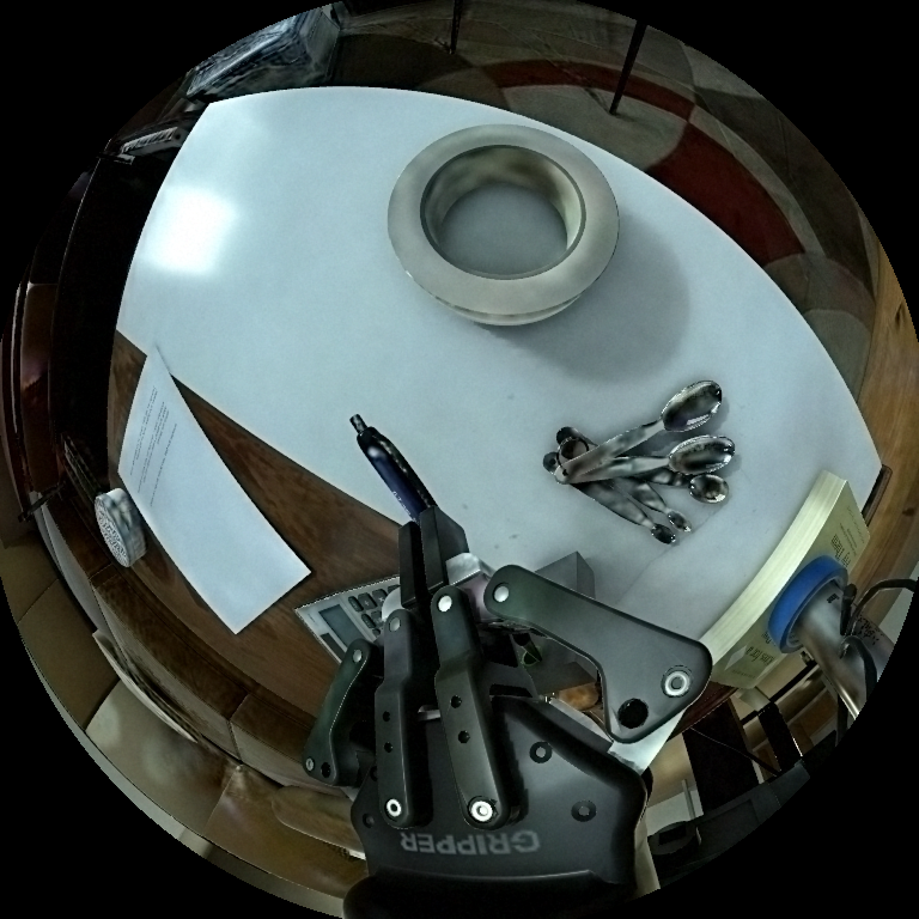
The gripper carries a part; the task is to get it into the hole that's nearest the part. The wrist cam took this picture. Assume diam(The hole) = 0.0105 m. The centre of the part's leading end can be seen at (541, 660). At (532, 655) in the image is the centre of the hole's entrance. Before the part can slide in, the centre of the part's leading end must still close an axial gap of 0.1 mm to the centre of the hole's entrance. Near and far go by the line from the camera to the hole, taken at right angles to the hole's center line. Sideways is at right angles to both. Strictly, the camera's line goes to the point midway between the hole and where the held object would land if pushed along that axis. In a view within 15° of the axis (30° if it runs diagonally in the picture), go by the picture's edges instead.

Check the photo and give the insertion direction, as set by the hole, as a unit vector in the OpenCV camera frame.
[0.64, 0.75, 0.13]
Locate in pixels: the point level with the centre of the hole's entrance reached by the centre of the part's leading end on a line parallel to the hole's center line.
(541, 660)
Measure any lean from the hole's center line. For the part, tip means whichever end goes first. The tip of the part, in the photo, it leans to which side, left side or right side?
left
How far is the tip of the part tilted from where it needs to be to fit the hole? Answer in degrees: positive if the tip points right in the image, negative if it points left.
-6°
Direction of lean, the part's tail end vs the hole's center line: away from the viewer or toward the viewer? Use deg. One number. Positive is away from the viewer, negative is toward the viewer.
3
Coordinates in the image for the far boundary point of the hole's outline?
(527, 651)
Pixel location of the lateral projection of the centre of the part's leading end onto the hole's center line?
(532, 655)
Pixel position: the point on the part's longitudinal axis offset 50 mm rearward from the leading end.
(485, 593)
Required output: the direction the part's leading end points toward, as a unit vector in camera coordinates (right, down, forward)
[0.58, 0.81, 0.05]
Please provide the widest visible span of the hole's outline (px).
20 px
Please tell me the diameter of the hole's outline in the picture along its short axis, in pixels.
13 px
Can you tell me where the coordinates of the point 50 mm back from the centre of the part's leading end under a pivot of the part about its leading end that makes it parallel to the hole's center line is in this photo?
(478, 603)
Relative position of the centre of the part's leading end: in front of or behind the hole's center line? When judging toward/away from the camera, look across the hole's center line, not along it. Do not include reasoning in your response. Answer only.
in front
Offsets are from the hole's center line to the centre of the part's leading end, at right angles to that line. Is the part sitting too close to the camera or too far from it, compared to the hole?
Too close
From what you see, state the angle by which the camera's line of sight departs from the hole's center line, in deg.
48 deg
